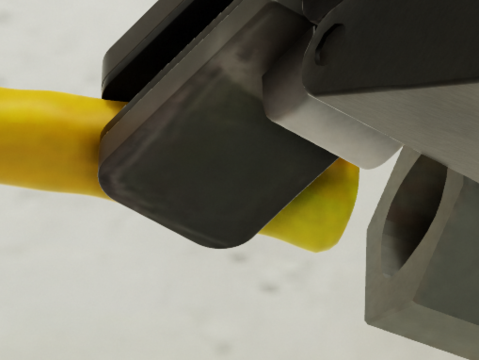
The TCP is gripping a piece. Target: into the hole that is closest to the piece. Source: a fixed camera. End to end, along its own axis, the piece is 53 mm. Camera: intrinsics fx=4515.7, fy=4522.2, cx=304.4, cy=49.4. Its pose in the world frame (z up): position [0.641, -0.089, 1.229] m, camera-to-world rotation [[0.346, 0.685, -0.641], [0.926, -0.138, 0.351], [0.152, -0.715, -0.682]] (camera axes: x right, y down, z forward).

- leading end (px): (352, 203)
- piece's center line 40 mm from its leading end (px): (30, 141)
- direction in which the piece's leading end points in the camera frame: [0.96, 0.19, 0.20]
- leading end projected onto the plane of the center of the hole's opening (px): (420, 227)
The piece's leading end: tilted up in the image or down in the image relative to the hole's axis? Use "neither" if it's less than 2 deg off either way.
up
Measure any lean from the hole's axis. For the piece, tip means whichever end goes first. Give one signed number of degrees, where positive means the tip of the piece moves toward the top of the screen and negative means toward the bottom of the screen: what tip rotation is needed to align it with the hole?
-8
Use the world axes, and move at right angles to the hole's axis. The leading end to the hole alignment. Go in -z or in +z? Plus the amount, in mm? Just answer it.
-z, 1.8 mm
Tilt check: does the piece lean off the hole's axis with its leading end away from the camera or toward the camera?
toward
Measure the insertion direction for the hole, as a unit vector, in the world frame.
[0.36, 0.89, -0.29]
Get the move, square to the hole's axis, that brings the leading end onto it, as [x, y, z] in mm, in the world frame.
[-4.9, 1.4, -1.8]
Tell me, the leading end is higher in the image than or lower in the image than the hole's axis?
lower
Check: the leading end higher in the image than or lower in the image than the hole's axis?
lower
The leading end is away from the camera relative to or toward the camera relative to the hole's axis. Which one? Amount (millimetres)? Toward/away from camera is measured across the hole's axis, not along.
toward, 5.0 mm
